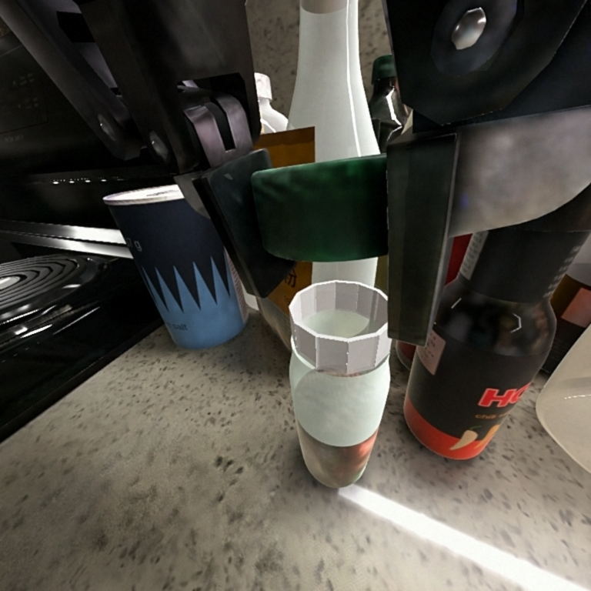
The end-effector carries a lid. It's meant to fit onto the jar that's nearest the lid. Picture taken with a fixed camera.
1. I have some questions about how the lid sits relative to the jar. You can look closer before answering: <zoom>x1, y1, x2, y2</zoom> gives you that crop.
<zoom>190, 160, 540, 510</zoom>
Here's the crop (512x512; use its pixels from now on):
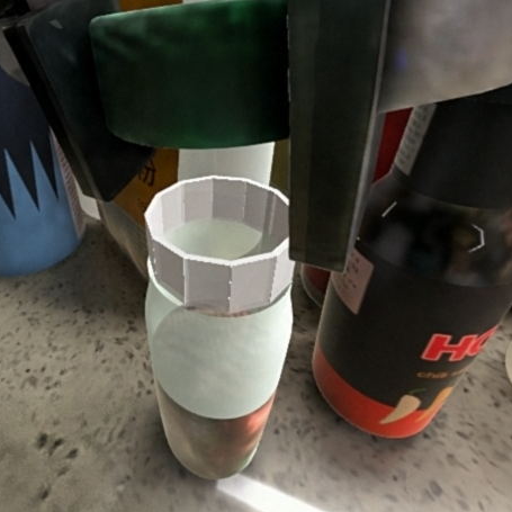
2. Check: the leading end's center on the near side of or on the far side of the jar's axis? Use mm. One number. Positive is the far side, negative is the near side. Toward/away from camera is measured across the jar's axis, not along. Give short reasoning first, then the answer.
Leading end at (216, 109), jar at (220, 212)
Gap along the axis ≈ 26.1 mm
Pushed straight on, it lands at (213, 222)
Its miss has a component of 10.3 px to the near side
Scale that way ≈ 2.49 px/mm
Offset = 10.3 / 2.49 = 4.1 mm
Final answer: -4.1
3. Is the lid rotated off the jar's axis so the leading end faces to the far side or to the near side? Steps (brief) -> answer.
Leading end at (216, 109)
10 mm back along its center line: (215, 51)
If it were straight, that would be at (218, 51)
The difference has a component of 0.4 px to the far side
At about 0.98 px/mm, that's 0.4 / 0.98 = 0.4 mm
Its rear end leans asin(0.4 / 10) = 2° that way, so its leading end points to the near side
Final answer: near side
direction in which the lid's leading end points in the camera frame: [0.12, 0.87, 0.48]
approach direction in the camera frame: [0.07, 0.85, 0.53]
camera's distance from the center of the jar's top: 8.0 cm
